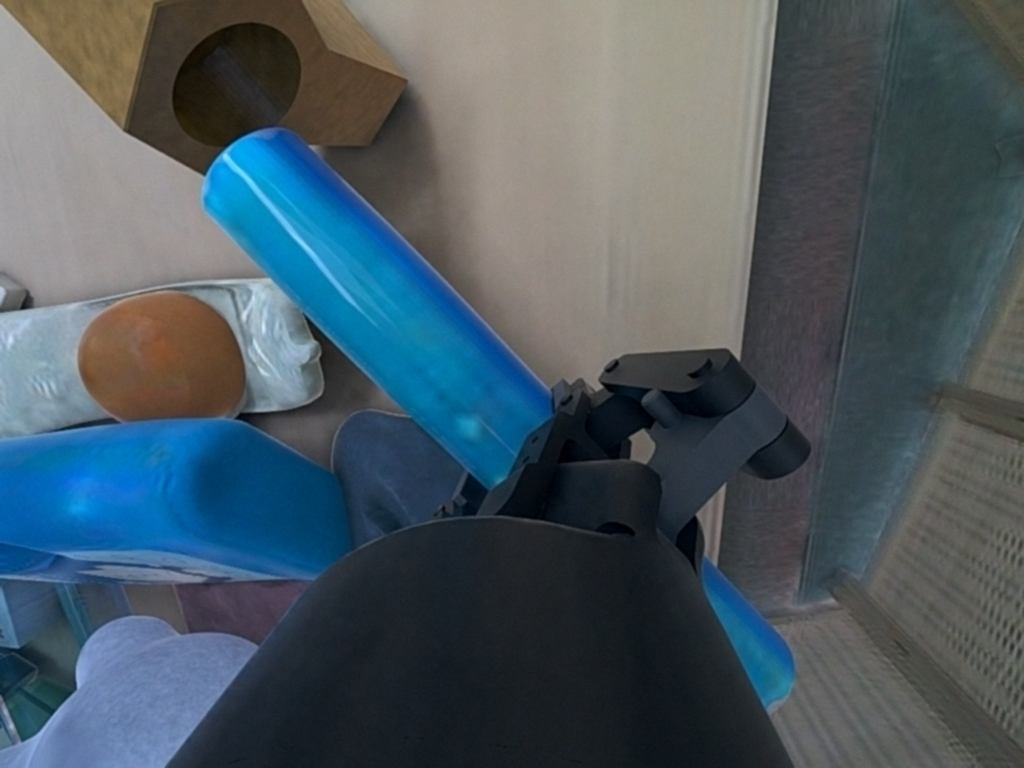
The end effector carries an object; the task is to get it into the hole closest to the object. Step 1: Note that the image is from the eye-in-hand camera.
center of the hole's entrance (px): [242, 91]

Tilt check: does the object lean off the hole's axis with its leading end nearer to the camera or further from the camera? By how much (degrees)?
nearer, 0.4 degrees
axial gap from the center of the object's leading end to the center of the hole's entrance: 22.3 mm
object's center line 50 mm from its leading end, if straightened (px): [352, 281]
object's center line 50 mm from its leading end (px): [357, 278]

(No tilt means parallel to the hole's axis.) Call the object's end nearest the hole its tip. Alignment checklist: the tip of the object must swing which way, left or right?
right
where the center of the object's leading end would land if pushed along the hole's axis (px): [209, 126]
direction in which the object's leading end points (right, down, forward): [-0.69, -0.71, -0.14]
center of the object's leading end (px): [255, 176]
